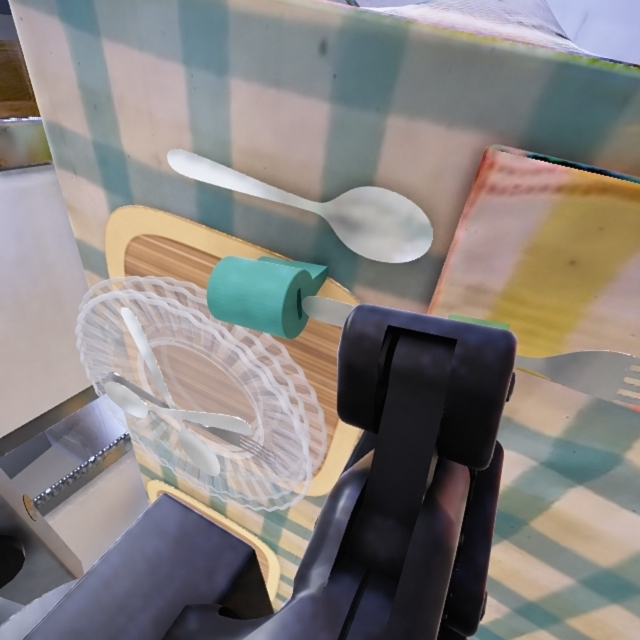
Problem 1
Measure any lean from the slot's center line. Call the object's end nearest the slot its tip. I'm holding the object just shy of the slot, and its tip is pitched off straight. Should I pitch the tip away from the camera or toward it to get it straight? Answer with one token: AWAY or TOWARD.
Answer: TOWARD
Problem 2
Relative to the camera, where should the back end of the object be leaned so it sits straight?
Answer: Away from the camera
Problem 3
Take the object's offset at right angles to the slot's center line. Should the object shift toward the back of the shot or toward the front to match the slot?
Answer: Toward the back
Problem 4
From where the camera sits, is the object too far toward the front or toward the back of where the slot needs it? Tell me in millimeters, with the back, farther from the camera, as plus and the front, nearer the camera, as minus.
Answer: -2.9 mm
